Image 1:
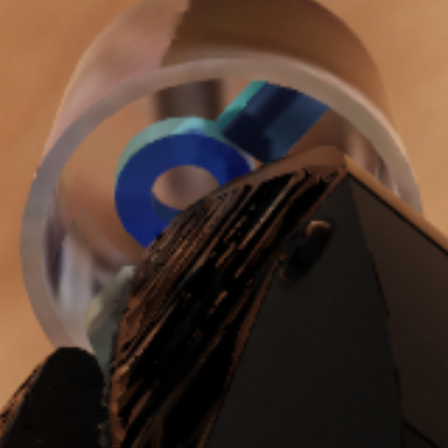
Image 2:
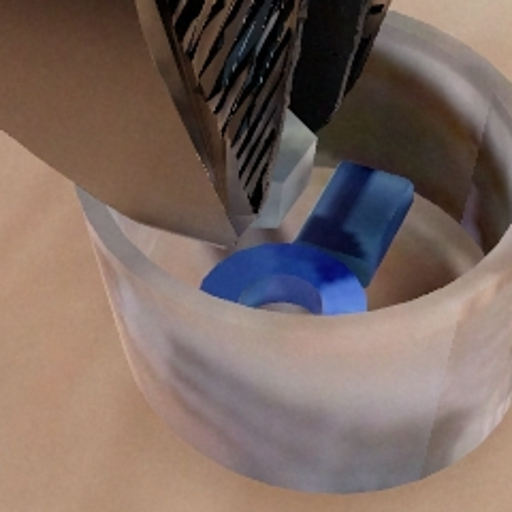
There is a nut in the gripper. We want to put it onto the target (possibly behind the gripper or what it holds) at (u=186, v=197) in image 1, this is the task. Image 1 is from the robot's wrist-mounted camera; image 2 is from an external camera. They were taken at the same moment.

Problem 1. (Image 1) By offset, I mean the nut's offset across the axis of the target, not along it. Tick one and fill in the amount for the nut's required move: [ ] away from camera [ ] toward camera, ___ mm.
Toward camera, 2.3 mm
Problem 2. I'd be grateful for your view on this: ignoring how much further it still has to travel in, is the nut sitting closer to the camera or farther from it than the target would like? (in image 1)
farther
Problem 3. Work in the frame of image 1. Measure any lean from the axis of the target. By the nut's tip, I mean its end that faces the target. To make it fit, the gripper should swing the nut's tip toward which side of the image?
Right
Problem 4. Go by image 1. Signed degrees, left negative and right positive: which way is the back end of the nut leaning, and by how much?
+7°
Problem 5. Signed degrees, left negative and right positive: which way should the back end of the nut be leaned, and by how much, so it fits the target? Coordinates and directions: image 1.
-7°
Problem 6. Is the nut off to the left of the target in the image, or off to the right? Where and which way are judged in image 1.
It's off to the left.
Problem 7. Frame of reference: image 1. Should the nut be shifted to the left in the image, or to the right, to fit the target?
It should be shifted to the right.
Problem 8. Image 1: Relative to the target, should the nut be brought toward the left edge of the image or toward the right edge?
It should be brought toward the right edge.
